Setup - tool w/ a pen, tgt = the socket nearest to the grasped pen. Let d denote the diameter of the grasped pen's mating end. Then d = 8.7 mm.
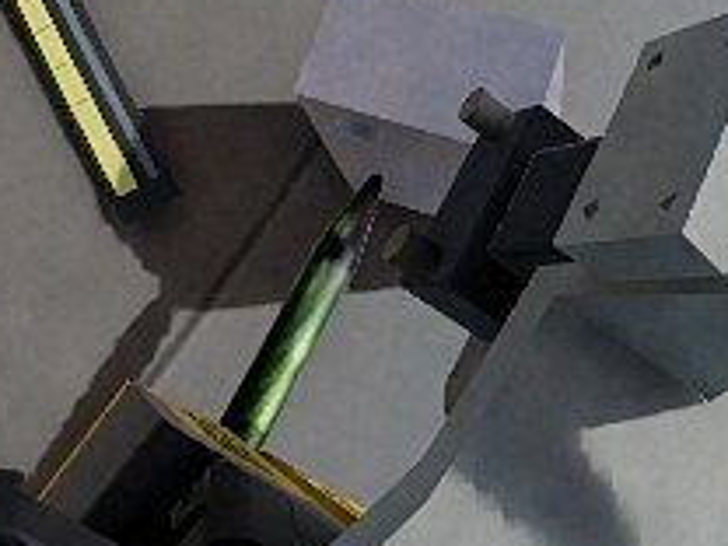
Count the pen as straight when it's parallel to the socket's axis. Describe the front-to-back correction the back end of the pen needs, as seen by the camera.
Leaning away from the camera
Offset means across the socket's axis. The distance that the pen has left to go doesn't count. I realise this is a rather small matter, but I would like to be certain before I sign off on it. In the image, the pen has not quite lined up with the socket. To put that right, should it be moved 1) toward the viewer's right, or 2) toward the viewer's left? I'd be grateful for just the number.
2
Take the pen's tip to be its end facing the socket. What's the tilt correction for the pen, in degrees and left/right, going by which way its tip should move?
7° left
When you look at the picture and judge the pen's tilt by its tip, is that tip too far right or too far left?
The tip is too far right.
